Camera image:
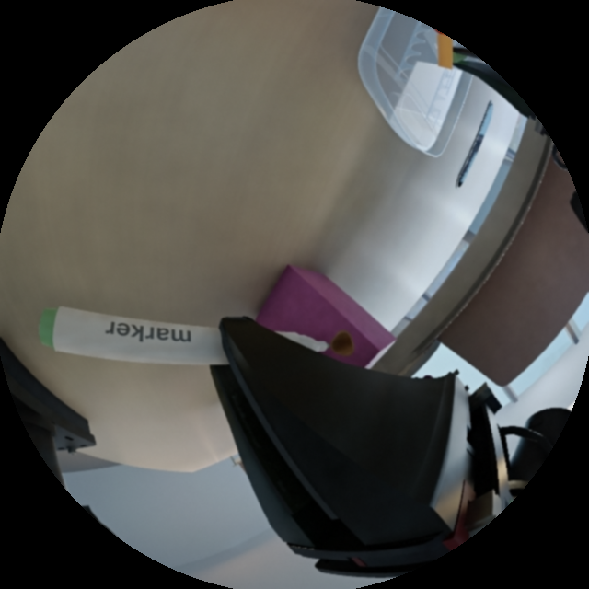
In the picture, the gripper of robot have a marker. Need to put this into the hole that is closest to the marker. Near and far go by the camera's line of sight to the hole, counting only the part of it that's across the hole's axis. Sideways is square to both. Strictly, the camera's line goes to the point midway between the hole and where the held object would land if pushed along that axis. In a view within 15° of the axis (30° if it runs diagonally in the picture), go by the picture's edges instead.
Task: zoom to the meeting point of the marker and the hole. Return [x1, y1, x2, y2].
[290, 290, 390, 390]
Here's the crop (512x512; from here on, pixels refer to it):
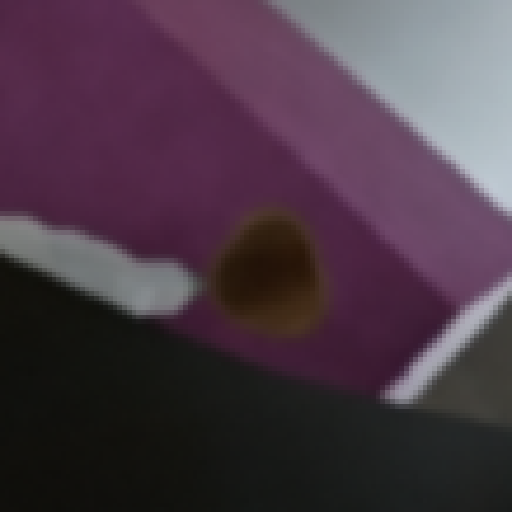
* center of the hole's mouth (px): [269, 276]
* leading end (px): [201, 285]
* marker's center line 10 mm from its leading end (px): [137, 288]
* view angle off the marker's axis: 38 degrees
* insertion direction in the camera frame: [0.62, 0.07, 0.78]
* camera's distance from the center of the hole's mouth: 12.2 cm
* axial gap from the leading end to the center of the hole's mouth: 14 mm
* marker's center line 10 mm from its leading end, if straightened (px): [150, 299]
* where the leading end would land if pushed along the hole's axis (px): [261, 267]
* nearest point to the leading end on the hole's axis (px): [209, 295]

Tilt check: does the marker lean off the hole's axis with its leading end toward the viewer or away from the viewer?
toward

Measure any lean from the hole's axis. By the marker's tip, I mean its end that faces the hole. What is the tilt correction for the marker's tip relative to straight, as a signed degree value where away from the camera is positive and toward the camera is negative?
+7°

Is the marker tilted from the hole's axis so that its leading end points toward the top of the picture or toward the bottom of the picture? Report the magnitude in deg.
down, 8 degrees

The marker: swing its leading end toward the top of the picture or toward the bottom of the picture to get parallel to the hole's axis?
up

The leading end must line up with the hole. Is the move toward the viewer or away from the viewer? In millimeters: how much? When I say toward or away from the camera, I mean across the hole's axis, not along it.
toward, 1 mm

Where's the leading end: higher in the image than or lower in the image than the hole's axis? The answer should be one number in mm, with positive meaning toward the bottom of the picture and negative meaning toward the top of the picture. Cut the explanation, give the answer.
-1

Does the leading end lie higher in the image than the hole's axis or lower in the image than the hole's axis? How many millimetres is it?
higher, 1 mm
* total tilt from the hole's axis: 10 degrees
